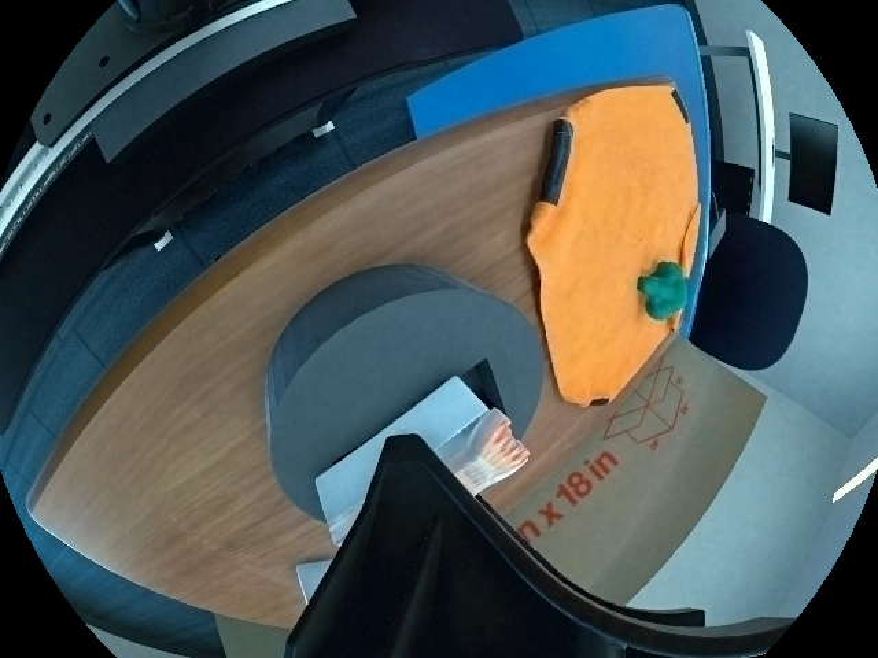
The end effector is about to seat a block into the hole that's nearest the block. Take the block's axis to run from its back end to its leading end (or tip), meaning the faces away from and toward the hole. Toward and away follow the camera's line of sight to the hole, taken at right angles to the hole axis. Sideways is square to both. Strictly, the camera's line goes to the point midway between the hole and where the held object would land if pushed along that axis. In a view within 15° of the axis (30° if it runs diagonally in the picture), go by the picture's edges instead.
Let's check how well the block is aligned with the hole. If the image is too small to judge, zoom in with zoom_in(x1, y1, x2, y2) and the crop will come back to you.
zoom_in(120, 188, 590, 658)
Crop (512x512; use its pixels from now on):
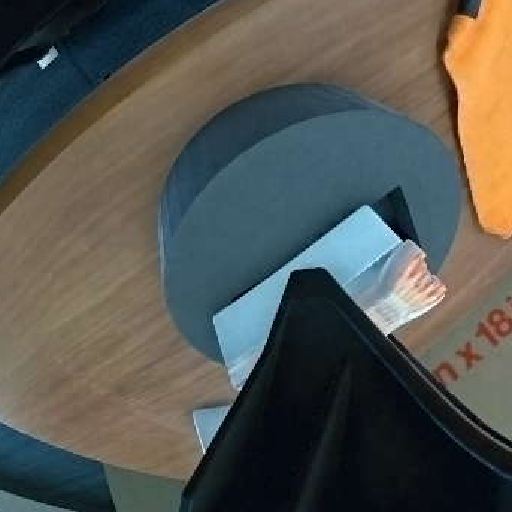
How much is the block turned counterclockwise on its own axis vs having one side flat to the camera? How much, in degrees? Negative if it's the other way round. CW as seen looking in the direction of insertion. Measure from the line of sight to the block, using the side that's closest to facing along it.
+12
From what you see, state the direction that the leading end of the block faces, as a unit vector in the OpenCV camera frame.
[-0.46, -0.41, 0.79]
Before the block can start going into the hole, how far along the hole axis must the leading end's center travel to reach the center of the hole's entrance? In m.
0.002 m
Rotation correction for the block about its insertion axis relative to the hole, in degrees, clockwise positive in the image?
+5
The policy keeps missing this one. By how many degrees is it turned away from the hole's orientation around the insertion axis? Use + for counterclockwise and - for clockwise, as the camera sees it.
5°
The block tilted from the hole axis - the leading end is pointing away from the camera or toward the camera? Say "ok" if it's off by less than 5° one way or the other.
ok
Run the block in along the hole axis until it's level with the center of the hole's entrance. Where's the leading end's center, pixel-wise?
(309, 283)
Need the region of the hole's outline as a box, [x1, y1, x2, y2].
[230, 184, 422, 344]
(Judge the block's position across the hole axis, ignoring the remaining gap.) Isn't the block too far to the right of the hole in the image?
No
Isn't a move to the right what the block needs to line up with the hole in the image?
Yes
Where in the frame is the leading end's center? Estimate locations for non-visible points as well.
(311, 286)
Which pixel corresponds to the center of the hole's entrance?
(338, 274)
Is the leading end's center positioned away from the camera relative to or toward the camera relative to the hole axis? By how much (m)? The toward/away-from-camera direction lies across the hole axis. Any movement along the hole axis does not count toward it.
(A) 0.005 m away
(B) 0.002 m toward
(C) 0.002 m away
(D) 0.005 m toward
D
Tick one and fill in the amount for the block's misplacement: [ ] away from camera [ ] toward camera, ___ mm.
Toward camera, 5 mm
